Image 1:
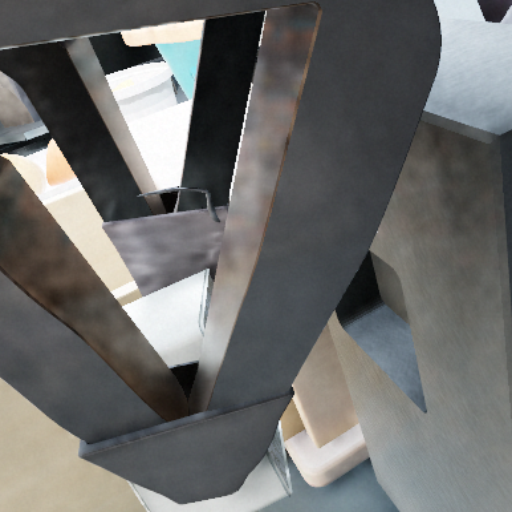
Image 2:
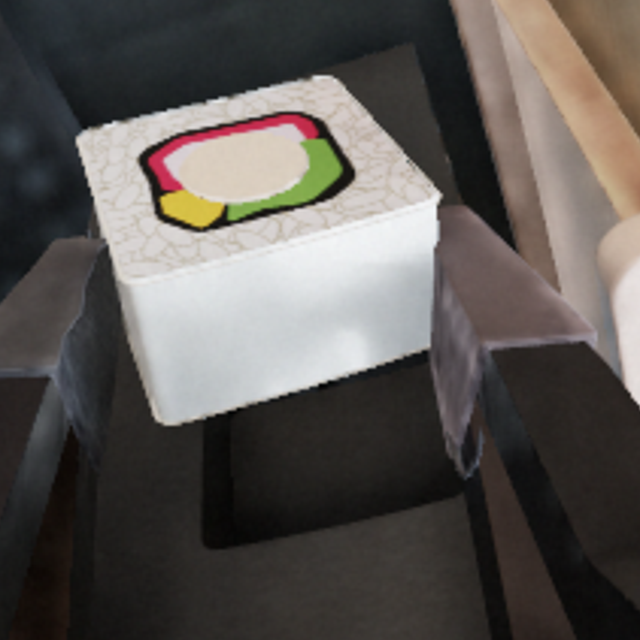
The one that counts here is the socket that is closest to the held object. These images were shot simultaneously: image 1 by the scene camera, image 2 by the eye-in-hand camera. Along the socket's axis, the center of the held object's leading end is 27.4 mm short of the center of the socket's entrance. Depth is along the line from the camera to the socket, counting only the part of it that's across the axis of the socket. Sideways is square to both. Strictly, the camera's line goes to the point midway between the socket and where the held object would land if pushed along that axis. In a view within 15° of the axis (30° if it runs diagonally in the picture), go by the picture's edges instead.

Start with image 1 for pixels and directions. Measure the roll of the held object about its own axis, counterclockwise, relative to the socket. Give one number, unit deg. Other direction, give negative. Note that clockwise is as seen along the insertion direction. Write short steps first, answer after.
Across its leading end, its midline runs from (205, 288) to (284, 442)
Matched to the socket, that would run from (206, 301) to (280, 425)
So it's rolled about 17° counterclockwise
Answer: +17

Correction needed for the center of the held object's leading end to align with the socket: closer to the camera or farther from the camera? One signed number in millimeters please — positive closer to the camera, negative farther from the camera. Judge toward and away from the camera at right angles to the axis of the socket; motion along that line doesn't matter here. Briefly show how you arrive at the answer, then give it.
Image 1: leading end at (246, 369), socket at (362, 304)
Image 2: leading end at (263, 303), socket at (323, 424)
Let g be the gap along the axis, d the offset away from image 1's camera, and s the offset downward in image 1
s ≈ 0.0 mm
In image 1 it looks 26.2 mm out along the axis: 0.96 g + 0.29 d = 26.2
In image 2 it looks 0.1 mm across the axis (right is positive): 0.9 d - 0.44 s = 0.1
Solving: g = 27.3 mm, d = 0.1 mm
Answer: +0.1

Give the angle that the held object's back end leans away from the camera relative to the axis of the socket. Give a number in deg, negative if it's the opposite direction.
+12

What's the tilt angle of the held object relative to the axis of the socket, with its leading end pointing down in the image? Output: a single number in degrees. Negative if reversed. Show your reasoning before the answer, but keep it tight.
Leading end at (246, 369)
10 mm back along its center line: (199, 391)
If it were straight, that would be at (199, 395)
The difference has a component of 3.8 px up in the image
At about 5.2 px/mm, that's 3.8 / 5.2 = 0.7 mm
Its back end leans asin(0.7 / 10) = 4° that way, so its leading end points down in the image
Answer: +4
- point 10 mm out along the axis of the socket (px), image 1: (322, 326)
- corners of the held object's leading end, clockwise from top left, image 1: (208, 262), (276, 397), (295, 502), (200, 324)
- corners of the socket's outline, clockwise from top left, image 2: (202, 363), (428, 306), (471, 492), (201, 553)
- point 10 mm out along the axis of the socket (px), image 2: (302, 384)
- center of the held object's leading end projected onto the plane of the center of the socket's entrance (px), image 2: (323, 424)
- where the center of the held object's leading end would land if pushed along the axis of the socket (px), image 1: (362, 304)
